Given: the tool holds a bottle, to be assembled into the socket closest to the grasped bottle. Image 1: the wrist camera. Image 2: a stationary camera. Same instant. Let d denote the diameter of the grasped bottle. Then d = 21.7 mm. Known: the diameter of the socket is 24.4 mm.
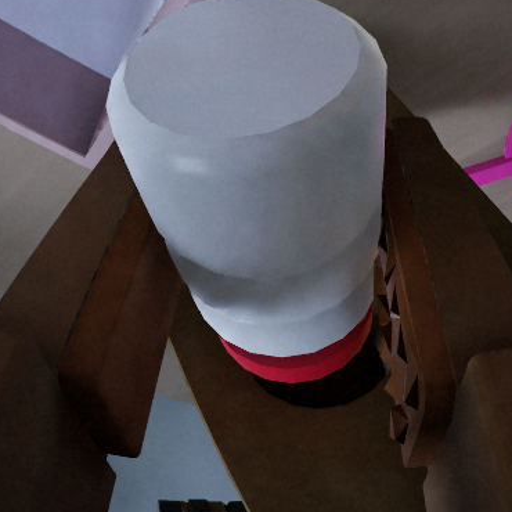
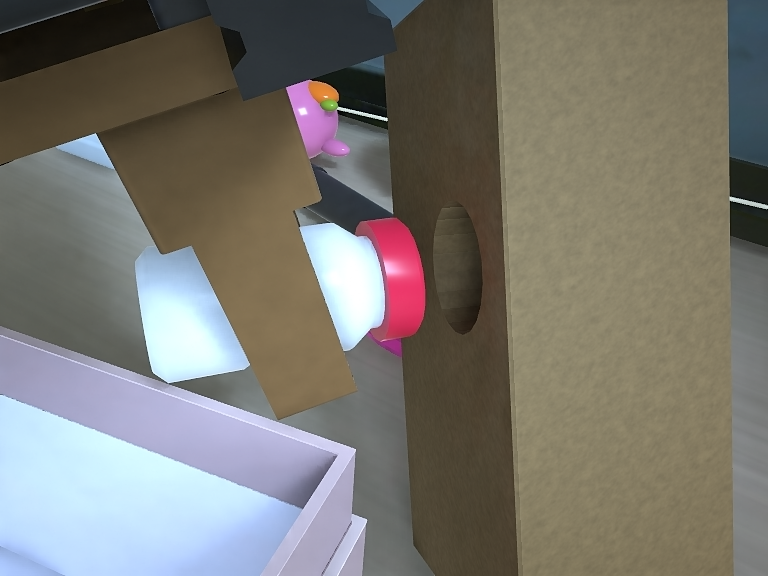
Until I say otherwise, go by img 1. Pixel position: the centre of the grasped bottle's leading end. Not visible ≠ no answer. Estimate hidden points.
[294, 313]
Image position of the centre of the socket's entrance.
[318, 332]
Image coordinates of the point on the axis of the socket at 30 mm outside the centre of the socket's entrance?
[315, 234]
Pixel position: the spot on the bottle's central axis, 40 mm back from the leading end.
[247, 92]
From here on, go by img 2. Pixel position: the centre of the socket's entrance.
[455, 267]
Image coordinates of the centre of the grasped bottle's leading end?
[405, 276]
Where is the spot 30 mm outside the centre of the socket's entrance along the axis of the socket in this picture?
[292, 281]
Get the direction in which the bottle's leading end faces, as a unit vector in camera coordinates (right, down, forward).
[0.95, -0.15, 0.28]
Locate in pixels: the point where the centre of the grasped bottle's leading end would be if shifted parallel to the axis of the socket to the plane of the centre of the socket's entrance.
[462, 271]
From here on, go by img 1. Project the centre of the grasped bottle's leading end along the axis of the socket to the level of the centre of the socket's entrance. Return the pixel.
[298, 339]
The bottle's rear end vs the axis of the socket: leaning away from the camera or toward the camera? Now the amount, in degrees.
Away, 2.7 deg
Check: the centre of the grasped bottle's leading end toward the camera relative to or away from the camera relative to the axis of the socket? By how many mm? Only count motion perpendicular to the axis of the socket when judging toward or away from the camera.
Toward, 0.9 mm
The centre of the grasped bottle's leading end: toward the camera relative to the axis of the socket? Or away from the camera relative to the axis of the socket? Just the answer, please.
Toward
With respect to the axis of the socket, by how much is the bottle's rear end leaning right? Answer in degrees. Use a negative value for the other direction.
-2.7
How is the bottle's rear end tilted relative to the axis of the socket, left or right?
Left
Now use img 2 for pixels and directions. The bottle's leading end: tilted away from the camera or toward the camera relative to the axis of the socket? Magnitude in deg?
Away, 1.1 deg
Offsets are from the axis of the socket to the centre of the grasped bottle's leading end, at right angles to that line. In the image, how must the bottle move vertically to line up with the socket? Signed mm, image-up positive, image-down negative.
+0.7 mm
